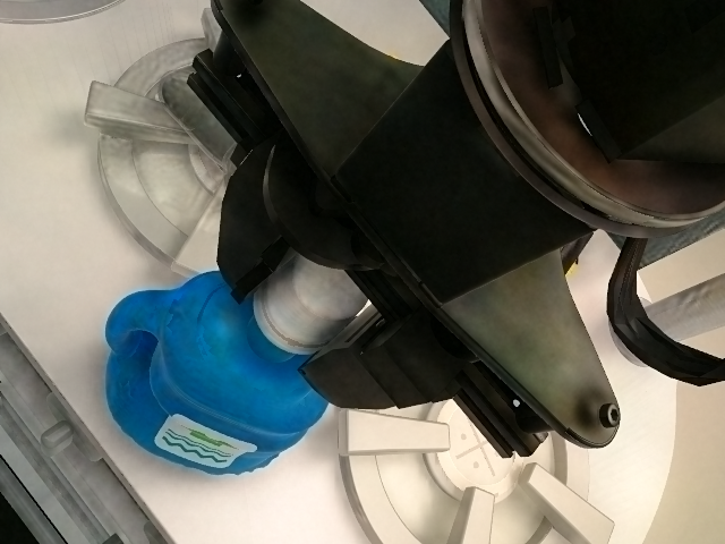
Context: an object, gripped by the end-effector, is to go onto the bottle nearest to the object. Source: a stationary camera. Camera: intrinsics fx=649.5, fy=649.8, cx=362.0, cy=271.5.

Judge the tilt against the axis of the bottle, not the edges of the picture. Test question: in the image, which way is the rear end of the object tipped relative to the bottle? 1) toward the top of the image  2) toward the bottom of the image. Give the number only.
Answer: 2

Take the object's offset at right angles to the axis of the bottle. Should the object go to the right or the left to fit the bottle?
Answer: It should go to the left.

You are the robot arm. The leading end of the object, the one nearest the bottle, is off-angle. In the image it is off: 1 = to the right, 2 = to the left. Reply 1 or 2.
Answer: 1

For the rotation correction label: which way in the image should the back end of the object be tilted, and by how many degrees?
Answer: Right, 2°

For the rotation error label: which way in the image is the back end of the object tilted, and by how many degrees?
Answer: Left, 2°

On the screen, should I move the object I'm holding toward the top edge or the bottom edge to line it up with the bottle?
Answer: bottom
